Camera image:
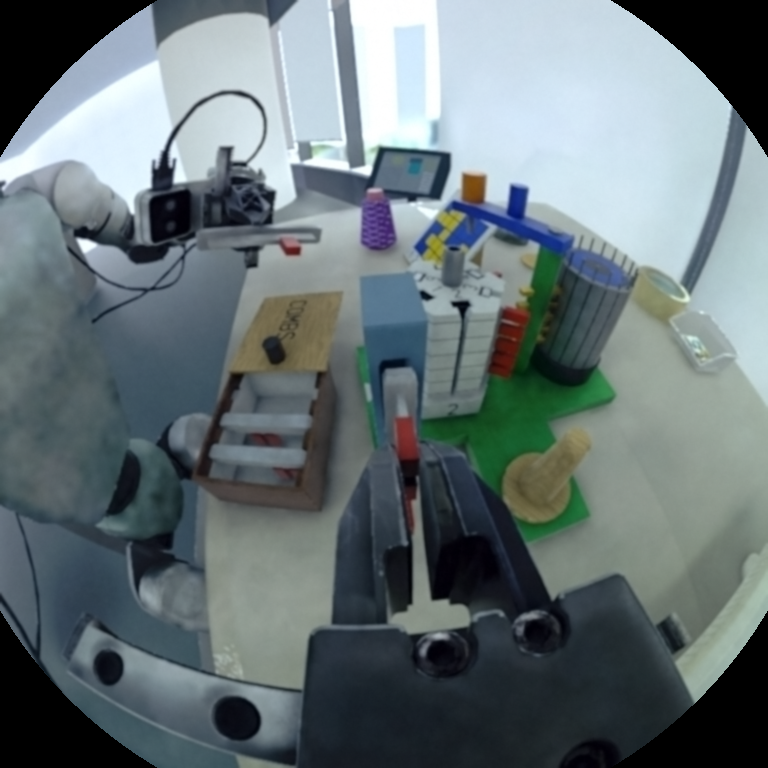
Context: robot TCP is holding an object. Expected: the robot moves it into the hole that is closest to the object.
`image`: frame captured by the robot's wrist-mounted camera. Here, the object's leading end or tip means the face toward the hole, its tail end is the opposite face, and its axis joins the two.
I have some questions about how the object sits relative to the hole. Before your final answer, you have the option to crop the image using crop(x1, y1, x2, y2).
crop(240, 320, 530, 610)
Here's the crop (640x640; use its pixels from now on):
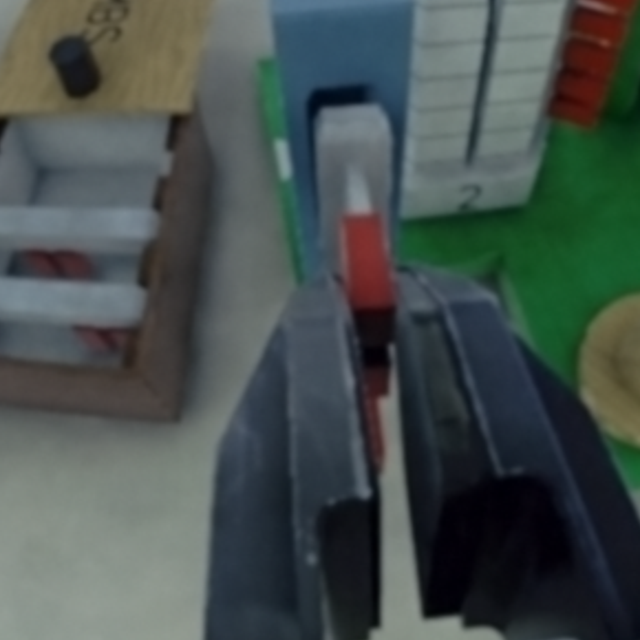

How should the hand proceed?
Swing the object's tail end 14° farther from the camera, pivoting on its leading end. Shift the object 1 mm closer to the camera. Then guide it straight in.

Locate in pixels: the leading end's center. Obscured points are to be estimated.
(352, 273)

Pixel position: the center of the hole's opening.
(347, 225)

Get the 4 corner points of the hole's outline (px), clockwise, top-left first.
(304, 90), (382, 82), (373, 308), (325, 314)

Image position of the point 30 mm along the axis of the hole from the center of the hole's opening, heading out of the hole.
(365, 358)

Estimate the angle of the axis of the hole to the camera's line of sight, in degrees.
57°

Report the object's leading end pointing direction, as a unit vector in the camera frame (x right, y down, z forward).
[-0.05, -0.58, 0.81]

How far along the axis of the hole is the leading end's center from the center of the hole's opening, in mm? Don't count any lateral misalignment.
11 mm

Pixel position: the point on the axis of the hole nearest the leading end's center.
(353, 269)

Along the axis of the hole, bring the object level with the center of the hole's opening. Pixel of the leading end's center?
(346, 229)

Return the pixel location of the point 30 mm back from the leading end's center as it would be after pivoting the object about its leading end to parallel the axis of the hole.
(370, 414)
